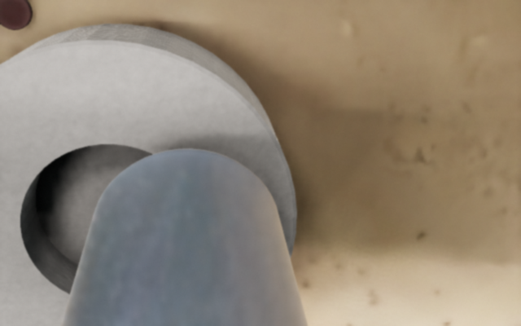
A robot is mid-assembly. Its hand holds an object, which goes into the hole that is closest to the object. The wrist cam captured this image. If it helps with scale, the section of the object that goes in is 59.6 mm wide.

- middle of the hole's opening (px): (113,228)
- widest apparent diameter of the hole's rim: 183 px
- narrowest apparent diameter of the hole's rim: 159 px
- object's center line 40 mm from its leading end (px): (187,308)
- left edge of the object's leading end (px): (96,216)
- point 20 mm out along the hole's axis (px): (104,257)
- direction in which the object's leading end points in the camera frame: [-0.11, -0.43, 0.90]
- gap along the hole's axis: 10.2 mm
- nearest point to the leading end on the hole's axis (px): (108,242)
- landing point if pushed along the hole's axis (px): (188,214)

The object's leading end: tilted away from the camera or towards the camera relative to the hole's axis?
towards

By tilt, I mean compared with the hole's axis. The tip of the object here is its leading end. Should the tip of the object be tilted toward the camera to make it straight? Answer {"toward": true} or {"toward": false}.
{"toward": false}

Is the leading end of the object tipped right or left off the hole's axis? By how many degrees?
left, 1°

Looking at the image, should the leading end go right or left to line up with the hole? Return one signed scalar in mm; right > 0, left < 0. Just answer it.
-24.2

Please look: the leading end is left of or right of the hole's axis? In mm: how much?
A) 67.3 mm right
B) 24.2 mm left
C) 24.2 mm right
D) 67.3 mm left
C

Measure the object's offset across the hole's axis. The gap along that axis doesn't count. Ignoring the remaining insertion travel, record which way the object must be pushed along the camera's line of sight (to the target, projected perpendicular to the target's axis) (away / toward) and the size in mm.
Away, 9.3 mm

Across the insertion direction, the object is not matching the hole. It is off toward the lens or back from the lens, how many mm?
Toward the lens, 9.3 mm.
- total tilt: 5°
